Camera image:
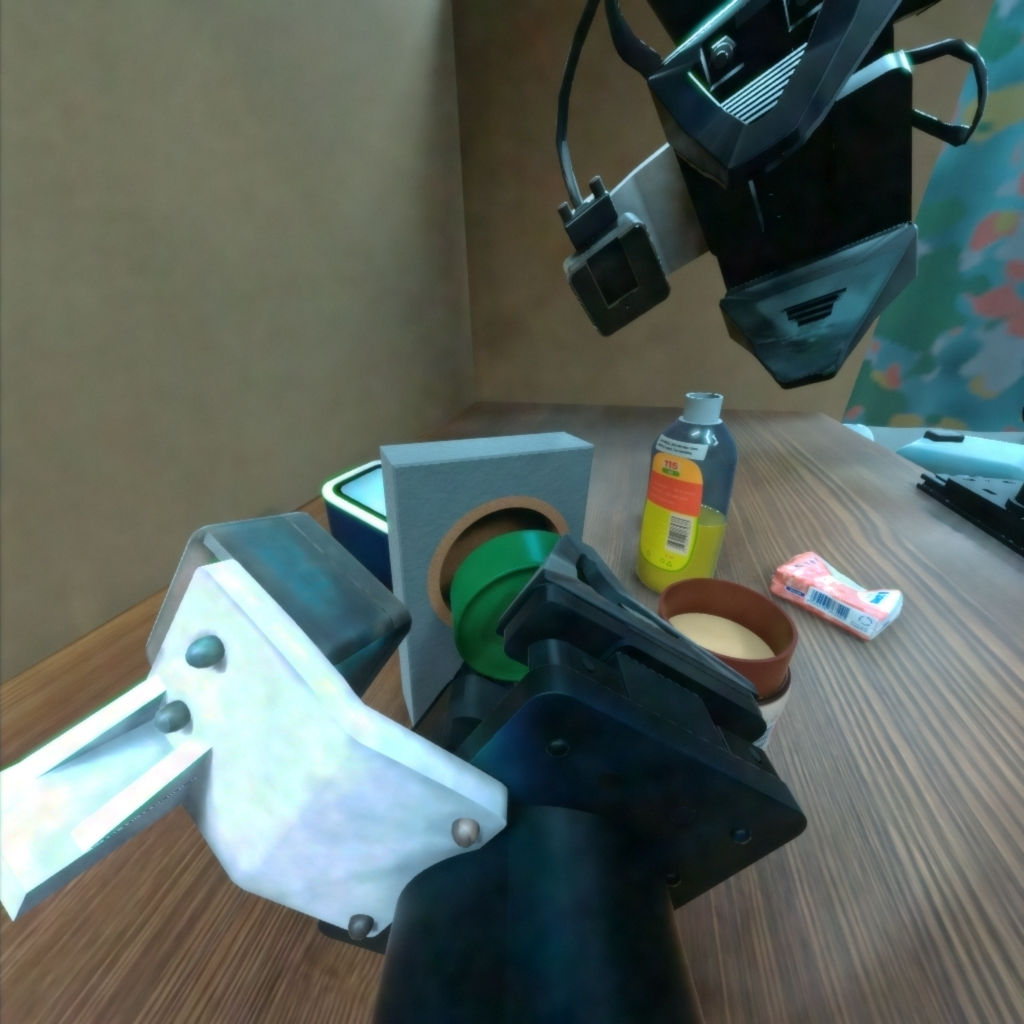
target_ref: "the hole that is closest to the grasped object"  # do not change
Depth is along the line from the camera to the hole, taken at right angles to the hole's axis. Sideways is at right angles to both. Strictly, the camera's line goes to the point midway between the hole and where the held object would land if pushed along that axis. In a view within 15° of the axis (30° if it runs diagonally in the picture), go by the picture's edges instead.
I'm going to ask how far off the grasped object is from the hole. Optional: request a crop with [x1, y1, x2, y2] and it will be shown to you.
[370, 430, 630, 690]
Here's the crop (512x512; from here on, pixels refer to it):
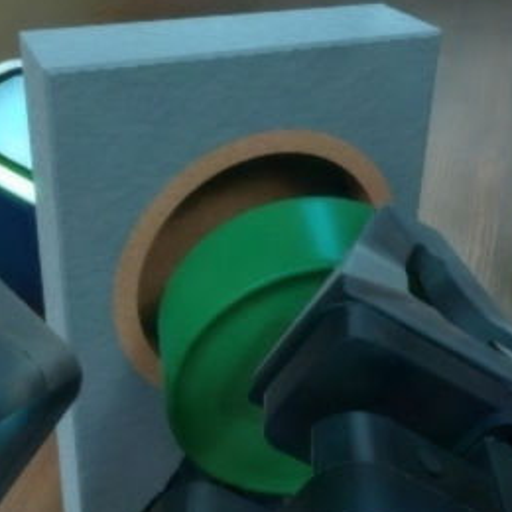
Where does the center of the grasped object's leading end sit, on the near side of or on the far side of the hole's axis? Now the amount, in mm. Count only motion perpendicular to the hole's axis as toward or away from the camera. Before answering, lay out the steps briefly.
Leading end at (300, 316), hole at (265, 274)
Gap along the axis ≈ 19.7 mm
Pushed straight in, it lands at (265, 275)
Its miss has a component of 0.4 px to the far side
Scale that way ≈ 2.95 px/mm
Offset = 0.4 / 2.95 = 0.1 mm
So: Far side, 0.1 mm
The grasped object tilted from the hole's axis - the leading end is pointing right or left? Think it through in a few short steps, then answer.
Leading end at (300, 316)
10 mm back along its center line: (308, 345)
If it were straight, that would be at (320, 341)
The difference has a component of 11.7 px left
At about 4.43 px/mm, that's 11.7 / 4.43 = 2.6 mm
Its back end leans asin(2.6 / 10) = 15° that way, so its leading end points right
So: Right
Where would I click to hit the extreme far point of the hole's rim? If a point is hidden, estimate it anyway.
(324, 344)
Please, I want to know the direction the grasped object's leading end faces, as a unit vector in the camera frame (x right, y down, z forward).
[-0.17, -0.48, 0.86]
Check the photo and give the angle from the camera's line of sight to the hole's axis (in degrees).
41°
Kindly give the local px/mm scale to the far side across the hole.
2.9
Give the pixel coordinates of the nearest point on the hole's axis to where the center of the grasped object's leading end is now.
(300, 316)
